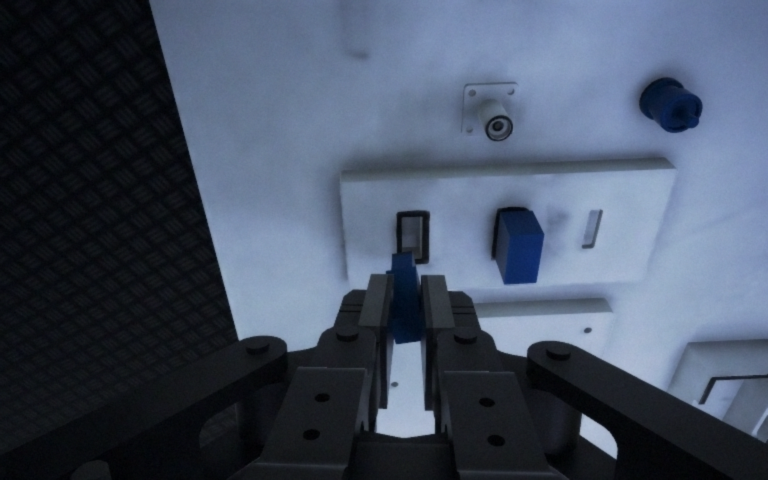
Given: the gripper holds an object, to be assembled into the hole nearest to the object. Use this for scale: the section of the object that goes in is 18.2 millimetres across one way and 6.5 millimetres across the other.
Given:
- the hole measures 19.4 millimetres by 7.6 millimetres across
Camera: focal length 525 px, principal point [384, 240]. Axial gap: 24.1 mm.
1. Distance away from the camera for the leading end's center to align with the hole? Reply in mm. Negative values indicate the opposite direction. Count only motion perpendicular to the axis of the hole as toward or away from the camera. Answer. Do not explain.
3

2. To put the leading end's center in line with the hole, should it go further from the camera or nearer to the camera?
Further

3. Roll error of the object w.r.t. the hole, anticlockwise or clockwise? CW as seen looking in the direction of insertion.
Anticlockwise

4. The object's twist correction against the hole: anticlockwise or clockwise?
The twist correction is clockwise.

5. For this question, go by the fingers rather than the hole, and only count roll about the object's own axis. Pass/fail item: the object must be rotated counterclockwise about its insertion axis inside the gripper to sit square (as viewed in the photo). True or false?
False

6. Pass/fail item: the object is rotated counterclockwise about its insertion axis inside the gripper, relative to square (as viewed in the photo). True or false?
True

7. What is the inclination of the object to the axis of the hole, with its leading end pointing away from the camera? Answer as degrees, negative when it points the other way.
2

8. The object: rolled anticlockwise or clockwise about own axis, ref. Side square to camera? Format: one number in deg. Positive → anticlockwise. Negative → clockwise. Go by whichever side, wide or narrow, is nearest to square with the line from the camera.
12

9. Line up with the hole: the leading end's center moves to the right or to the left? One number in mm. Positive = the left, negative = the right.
-3
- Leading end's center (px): [407, 274]
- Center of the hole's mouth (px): [412, 239]
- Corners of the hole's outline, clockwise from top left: [401, 217], [422, 216], [422, 260], [401, 260]
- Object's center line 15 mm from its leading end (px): [407, 305]
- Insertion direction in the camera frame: [-0.03, -0.57, 0.82]
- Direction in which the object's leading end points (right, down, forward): [0.04, -0.56, 0.83]
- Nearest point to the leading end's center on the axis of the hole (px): [417, 281]
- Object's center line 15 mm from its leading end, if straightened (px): [411, 306]
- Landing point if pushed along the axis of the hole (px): [403, 232]
